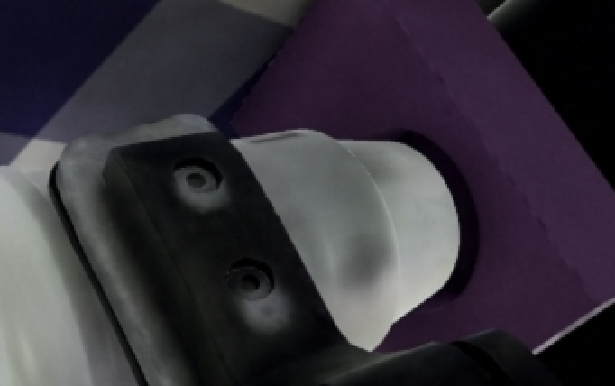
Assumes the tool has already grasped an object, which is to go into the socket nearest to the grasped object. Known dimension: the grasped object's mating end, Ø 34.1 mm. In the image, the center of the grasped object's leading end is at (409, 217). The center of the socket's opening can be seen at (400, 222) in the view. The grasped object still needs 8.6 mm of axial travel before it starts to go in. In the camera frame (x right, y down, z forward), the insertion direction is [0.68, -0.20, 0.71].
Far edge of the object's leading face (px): (365, 231)
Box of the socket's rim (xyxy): [332, 127, 479, 314]
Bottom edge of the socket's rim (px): (428, 313)
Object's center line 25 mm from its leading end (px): (298, 251)
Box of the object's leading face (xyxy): [359, 142, 465, 291]
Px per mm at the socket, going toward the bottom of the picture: 5.0
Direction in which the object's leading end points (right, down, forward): [0.77, -0.23, 0.60]
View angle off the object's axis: 50°
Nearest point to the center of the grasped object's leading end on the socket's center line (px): (371, 231)
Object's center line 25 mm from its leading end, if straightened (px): (311, 248)
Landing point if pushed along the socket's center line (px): (437, 208)
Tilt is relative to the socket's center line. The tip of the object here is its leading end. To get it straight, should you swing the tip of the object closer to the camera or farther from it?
farther
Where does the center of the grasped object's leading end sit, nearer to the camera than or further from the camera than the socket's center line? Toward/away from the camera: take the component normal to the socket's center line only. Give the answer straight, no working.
Nearer
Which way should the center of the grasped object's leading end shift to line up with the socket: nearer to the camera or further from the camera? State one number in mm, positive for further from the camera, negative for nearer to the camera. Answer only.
10
